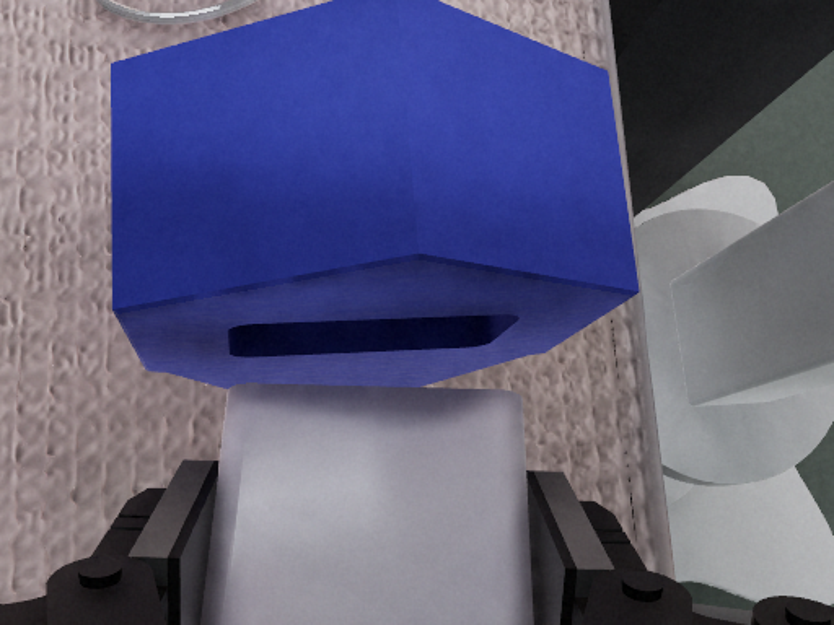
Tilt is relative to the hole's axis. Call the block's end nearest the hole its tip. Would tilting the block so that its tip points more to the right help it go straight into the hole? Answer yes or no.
no
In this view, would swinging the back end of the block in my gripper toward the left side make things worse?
Yes
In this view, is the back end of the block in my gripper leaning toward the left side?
Yes
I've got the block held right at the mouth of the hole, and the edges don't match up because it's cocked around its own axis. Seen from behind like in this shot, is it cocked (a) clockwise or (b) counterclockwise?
b
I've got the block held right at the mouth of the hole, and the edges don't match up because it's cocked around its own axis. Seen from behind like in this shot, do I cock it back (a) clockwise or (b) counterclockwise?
a
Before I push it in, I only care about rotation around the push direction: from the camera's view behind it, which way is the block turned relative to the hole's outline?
Counterclockwise
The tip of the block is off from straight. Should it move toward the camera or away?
toward
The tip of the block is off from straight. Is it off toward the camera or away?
away
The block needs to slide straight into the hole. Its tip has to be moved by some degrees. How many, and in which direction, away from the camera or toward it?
15 degrees, toward the camera.
